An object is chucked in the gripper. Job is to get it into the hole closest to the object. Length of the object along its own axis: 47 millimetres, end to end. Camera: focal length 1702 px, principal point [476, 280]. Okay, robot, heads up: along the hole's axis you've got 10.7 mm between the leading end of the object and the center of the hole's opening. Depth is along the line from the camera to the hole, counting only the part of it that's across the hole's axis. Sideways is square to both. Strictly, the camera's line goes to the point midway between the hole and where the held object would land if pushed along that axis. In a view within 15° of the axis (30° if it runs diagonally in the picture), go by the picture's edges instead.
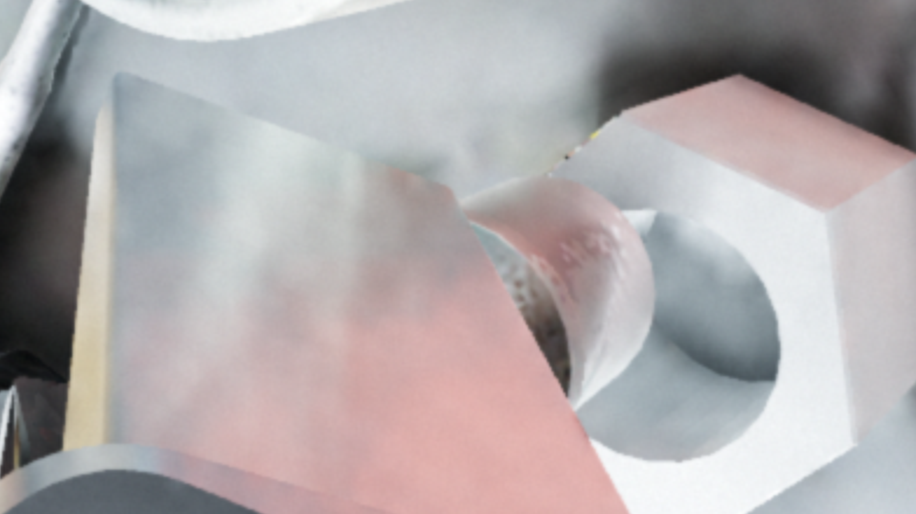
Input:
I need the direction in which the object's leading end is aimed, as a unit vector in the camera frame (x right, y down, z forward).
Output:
[0.40, -0.20, 0.90]
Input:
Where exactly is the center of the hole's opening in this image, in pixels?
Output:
[649, 338]
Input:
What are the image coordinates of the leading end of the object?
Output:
[544, 287]
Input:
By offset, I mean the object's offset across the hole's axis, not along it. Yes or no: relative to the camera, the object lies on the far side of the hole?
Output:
Yes
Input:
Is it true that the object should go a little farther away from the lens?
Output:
No
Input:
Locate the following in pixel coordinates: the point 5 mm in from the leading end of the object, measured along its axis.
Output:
[522, 299]
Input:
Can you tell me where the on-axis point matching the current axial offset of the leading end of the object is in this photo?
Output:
[602, 368]
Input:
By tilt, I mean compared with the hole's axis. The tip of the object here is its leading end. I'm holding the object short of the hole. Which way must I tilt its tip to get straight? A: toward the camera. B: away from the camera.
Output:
A
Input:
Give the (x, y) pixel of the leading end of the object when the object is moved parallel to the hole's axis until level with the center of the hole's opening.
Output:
[595, 261]
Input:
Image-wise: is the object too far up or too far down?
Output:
Too far up
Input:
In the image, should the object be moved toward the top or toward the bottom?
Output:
Bottom
